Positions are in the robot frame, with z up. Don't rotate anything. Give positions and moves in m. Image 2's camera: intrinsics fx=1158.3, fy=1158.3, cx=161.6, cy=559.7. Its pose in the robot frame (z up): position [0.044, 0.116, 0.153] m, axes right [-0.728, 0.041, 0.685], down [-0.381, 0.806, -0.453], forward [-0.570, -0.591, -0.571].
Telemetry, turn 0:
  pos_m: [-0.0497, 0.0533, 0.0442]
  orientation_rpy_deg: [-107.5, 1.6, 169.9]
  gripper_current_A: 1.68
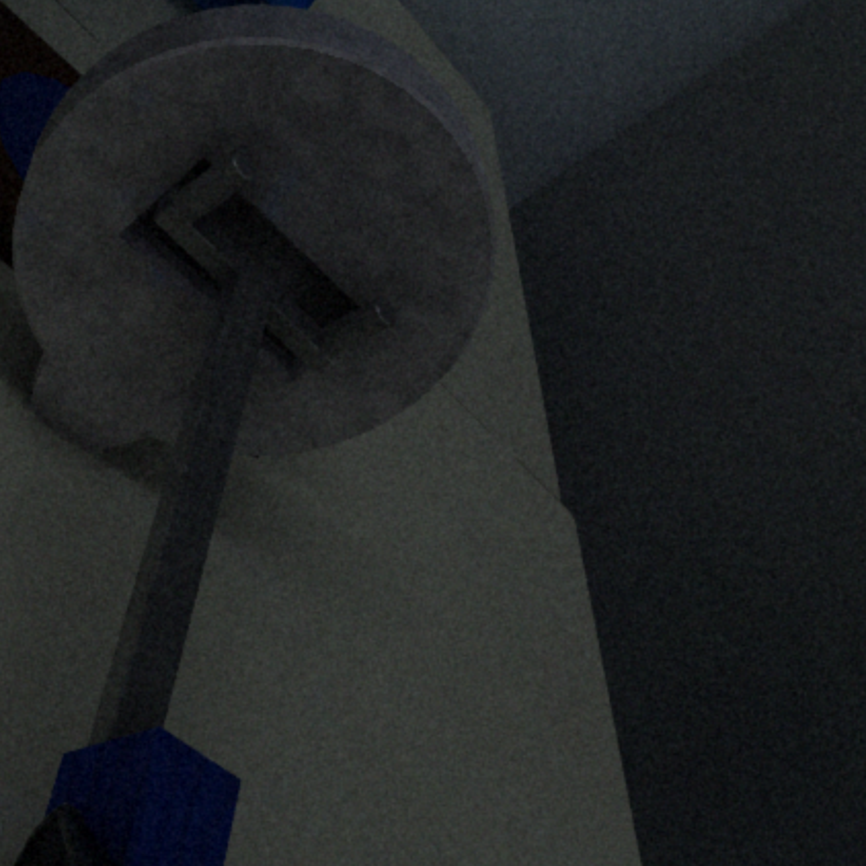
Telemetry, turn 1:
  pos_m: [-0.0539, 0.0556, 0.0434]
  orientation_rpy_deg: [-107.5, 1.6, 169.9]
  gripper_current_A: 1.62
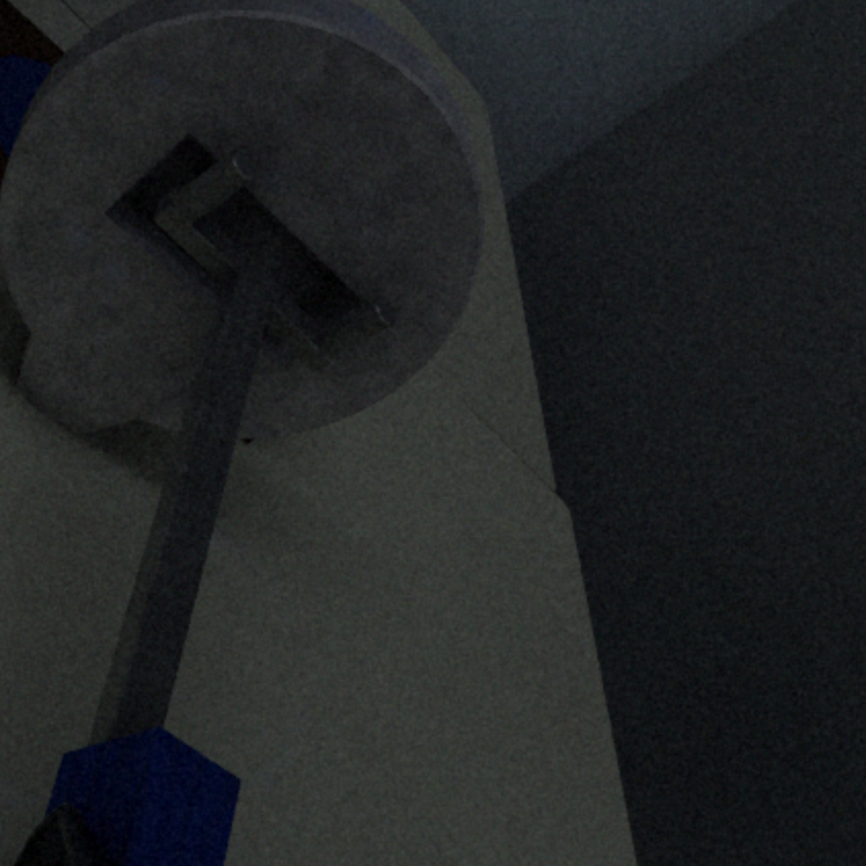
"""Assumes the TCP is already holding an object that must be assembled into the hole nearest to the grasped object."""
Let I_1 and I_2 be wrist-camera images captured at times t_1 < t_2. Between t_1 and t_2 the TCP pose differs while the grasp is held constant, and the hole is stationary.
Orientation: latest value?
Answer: [-107.5, 1.6, 169.9]
